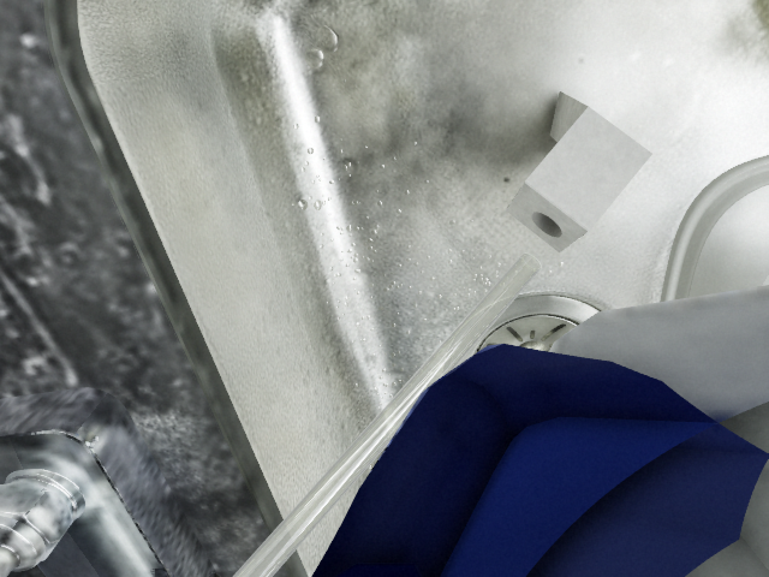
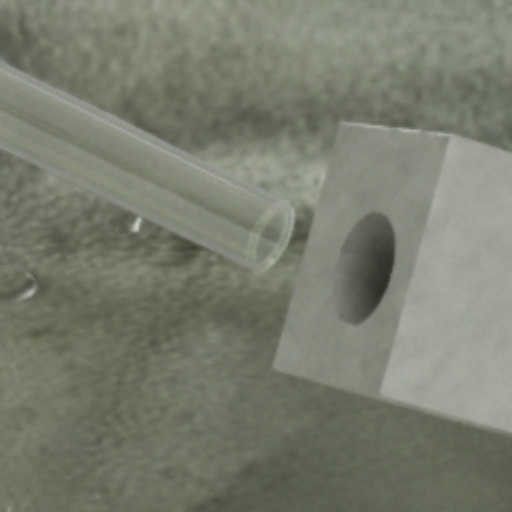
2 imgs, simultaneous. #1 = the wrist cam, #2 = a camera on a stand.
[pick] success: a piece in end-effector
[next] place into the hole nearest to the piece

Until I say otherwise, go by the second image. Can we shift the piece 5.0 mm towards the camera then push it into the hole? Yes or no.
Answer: No. That move goes the wrong way. Swing the piece's back end 8.4 deg down in the image and 2.8 deg towards the camera, pivoting on its leading end. Move the piece 5.0 mm away from the camera. Then guide it straight in.
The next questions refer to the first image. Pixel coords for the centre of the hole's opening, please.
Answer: (546, 224)
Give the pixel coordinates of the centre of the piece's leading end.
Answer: (531, 261)
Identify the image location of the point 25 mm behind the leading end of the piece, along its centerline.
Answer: (494, 302)
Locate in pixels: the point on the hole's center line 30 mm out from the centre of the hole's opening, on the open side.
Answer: (502, 277)
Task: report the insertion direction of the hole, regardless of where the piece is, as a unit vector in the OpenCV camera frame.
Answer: [0.65, -0.75, 0.12]
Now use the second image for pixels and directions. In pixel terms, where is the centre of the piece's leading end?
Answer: (273, 238)
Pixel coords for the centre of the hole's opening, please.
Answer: (363, 268)
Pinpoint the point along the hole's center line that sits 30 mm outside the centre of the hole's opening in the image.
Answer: (168, 209)
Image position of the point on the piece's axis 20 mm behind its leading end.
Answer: (144, 175)
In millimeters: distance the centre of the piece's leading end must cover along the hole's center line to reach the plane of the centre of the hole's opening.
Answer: 16.8 mm
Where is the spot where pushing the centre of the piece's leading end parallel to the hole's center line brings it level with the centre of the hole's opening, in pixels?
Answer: (382, 270)
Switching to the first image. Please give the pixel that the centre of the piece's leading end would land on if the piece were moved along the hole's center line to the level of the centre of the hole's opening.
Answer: (555, 232)
